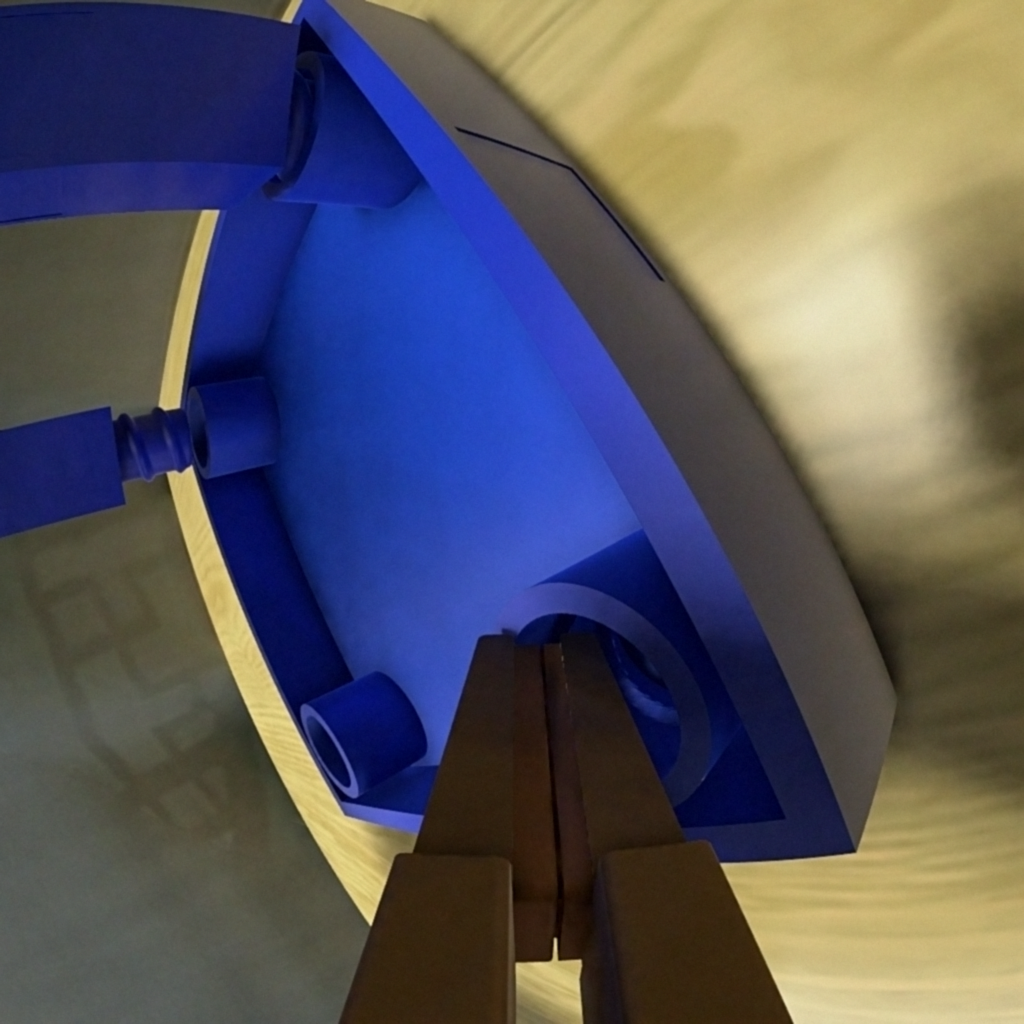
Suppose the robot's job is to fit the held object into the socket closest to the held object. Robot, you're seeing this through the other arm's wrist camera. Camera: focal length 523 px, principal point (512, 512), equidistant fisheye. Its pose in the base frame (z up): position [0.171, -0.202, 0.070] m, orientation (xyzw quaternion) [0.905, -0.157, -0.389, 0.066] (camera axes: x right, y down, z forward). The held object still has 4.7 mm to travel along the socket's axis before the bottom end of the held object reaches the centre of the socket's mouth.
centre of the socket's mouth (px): (198, 433)
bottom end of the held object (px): (186, 437)
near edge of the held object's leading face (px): (191, 436)
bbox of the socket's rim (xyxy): [189, 397, 207, 468]
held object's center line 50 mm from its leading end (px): (45, 468)
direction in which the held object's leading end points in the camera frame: [0.71, -0.22, 0.67]
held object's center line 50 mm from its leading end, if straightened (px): (45, 471)
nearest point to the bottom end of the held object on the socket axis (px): (185, 435)
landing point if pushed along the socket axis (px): (199, 434)
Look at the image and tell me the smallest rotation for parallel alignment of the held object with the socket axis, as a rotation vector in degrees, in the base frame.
[1, 2, 0]
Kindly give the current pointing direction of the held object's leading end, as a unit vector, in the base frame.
[0.03, -0.03, -1.00]
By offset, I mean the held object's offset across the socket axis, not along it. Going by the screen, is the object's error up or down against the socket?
The error is down on the screen.
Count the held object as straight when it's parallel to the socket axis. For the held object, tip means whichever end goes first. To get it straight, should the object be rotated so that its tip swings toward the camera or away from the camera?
Away from the camera
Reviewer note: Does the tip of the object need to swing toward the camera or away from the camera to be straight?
The tip needs to swing 2.1° away from the camera.
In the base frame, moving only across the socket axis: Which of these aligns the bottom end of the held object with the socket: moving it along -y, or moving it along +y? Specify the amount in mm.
+y, 1 mm
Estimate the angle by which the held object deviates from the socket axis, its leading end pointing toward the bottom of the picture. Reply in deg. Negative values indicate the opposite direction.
0.8
